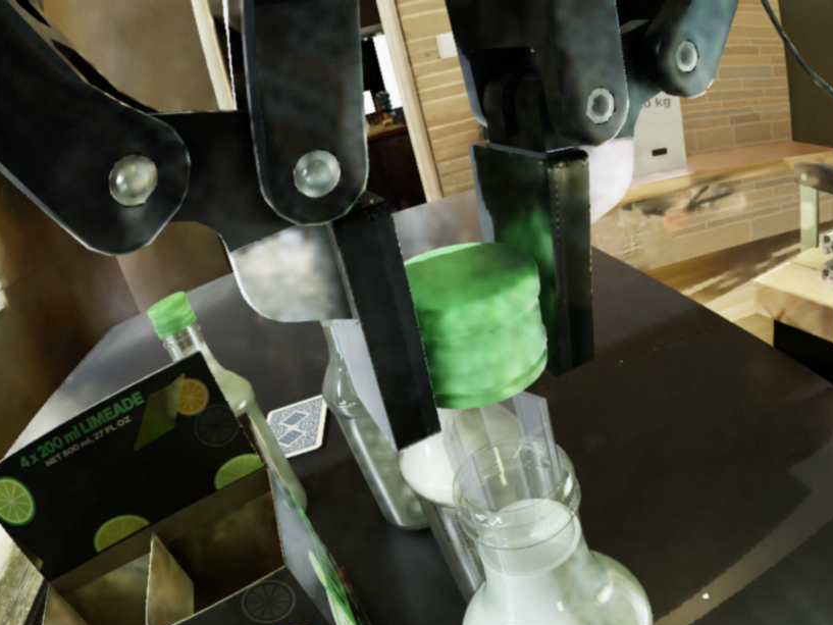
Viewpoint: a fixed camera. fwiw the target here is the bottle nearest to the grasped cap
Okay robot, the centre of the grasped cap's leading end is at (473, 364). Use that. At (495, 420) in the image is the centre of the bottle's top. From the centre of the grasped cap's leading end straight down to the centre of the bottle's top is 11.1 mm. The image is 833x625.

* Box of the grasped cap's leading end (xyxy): [401, 327, 547, 410]
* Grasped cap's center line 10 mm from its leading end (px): (463, 312)
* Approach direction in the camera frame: [0.21, 0.83, 0.53]
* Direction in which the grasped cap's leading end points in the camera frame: [0.13, 0.80, 0.58]
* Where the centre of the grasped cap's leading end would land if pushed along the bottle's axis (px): (489, 417)
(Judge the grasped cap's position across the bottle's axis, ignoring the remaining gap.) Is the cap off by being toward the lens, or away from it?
Away from the lens, 1.6 mm.
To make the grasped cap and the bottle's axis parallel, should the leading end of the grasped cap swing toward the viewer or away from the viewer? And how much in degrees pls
4° toward
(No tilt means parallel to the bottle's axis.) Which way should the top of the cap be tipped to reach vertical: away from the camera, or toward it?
away
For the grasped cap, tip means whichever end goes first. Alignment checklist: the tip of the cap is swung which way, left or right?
left
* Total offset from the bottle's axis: 1.9 mm
